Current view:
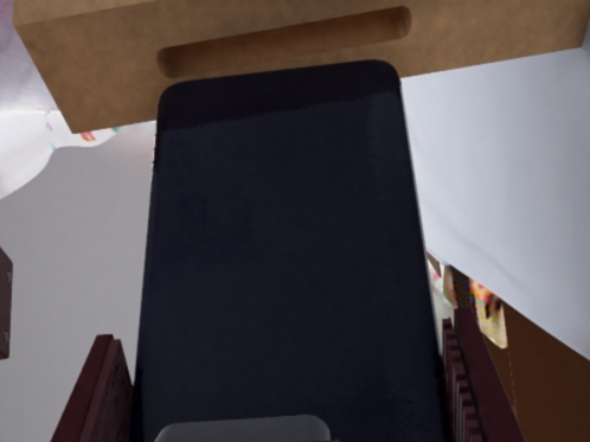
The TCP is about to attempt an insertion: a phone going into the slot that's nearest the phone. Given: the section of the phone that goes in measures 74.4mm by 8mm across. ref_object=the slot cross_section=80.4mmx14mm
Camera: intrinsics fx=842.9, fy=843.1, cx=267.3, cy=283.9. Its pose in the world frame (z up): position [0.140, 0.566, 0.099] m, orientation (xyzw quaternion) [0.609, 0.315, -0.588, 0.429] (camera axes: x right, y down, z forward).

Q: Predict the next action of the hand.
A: Tilt the phone's tail end 5° right and 7° away from the camera, pivoting on its leading end. Move the phone 3.6 mm right and 2.5 mm towards the camera. Then slide it straight in.
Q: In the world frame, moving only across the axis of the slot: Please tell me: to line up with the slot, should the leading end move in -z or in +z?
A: -z
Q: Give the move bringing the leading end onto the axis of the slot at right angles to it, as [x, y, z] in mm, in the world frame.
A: [-0.1, 2.5, -3.6]
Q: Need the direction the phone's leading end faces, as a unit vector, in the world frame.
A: [-0.99, -0.14, -0.08]
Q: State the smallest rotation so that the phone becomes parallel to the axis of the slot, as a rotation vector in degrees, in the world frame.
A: [0, 5, -7]
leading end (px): [276, 75]
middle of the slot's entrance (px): [283, 43]
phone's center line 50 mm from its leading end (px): [280, 200]
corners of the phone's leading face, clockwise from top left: [169, 79], [383, 54], [384, 72], [174, 96]
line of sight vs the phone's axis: 42°
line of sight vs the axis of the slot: 46°
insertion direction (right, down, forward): [-0.11, -0.88, 0.47]
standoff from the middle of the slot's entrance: 10.4 mm
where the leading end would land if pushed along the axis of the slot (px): [273, 50]
